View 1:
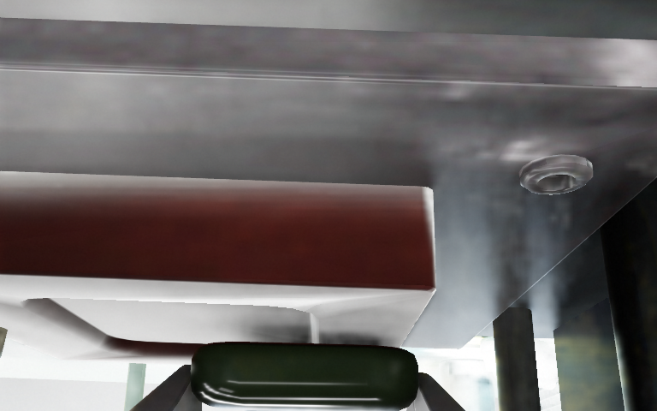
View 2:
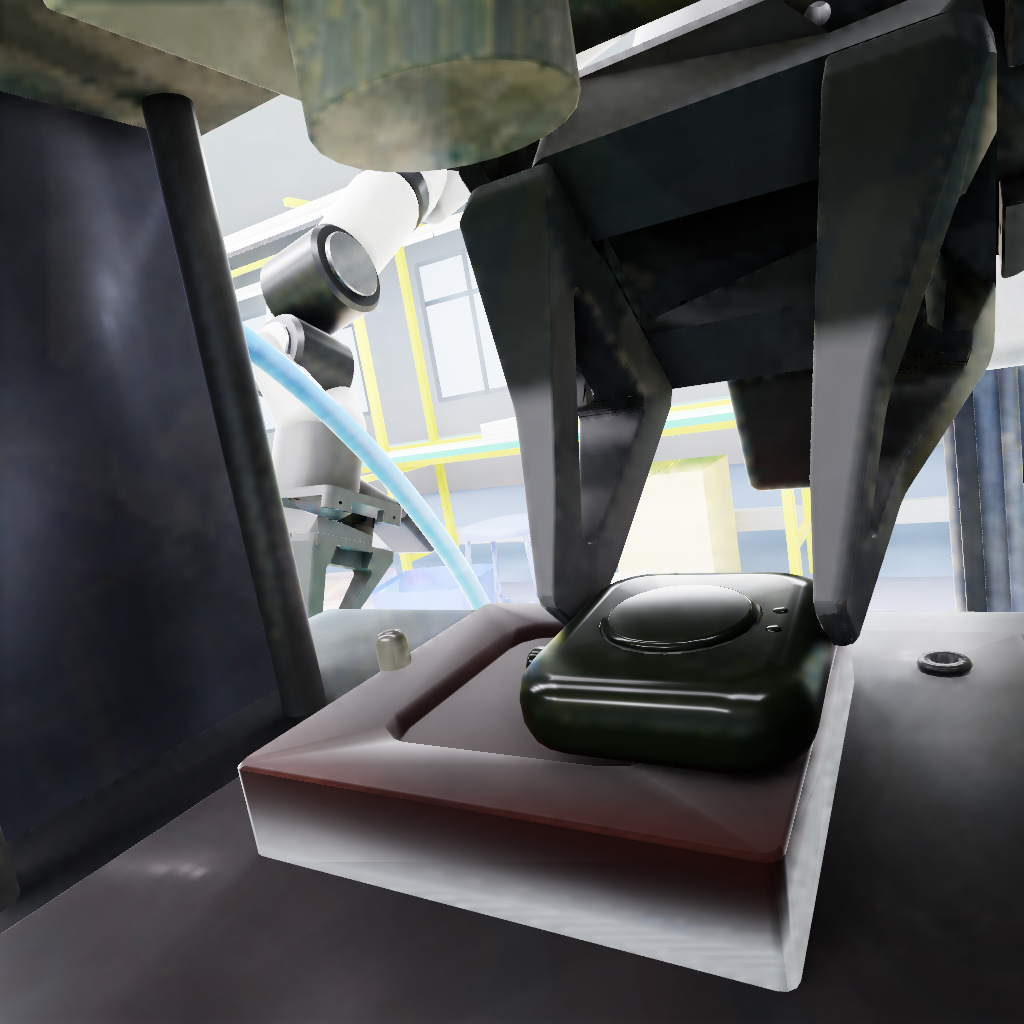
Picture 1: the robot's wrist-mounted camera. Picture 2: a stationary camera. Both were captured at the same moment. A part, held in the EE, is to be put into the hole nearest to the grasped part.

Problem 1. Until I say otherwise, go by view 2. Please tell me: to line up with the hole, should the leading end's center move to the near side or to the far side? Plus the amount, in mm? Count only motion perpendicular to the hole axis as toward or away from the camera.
Far side, 12.7 mm

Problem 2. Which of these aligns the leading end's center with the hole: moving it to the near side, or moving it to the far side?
Far side

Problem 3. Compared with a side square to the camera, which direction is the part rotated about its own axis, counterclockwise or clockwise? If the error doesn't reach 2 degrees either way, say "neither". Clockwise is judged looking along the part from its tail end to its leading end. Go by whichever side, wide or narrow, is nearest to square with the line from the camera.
Clockwise

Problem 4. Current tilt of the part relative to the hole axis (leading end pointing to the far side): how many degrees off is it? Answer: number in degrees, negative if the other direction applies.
4

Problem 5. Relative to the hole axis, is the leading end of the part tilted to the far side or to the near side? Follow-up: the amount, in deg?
Far side, 4 degrees

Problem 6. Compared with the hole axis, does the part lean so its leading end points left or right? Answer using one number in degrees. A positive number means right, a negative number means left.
1

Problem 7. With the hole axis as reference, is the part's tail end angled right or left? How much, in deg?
Left, 1 degree
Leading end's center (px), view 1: (307, 355)
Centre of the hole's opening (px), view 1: (192, 336)
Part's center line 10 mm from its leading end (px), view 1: (305, 409)
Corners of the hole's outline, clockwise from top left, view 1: (0, 295), (317, 307), (319, 362), (109, 354)
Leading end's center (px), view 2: (688, 681)
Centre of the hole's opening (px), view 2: (569, 675)
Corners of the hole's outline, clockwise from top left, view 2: (362, 736), (520, 620), (745, 623), (659, 773)
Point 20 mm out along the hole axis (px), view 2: (551, 561)
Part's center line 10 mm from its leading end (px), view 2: (678, 619)
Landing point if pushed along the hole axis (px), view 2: (690, 694)
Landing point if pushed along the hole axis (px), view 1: (308, 344)

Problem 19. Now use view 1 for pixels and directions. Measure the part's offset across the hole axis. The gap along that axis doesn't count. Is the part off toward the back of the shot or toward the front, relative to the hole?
Toward the back

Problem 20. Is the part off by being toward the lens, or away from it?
Away from the lens, 1.6 mm.

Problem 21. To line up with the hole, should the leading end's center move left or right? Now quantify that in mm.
Left, 22.2 mm

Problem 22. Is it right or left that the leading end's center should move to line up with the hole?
Left
